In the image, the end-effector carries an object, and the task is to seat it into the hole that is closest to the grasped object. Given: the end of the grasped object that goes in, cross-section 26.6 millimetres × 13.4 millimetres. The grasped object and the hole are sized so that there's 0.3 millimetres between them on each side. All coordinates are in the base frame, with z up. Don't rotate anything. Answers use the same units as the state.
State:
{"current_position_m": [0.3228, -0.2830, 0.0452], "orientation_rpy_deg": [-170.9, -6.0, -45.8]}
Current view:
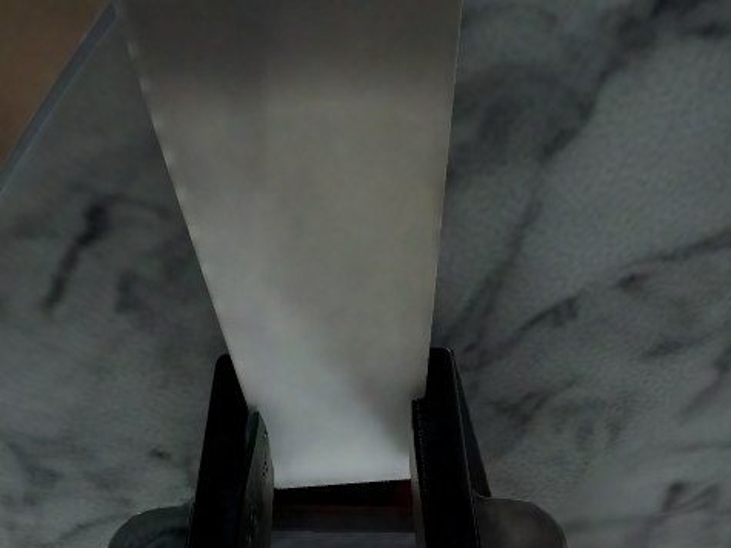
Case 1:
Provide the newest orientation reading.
[-170.9, -6.0, -45.8]
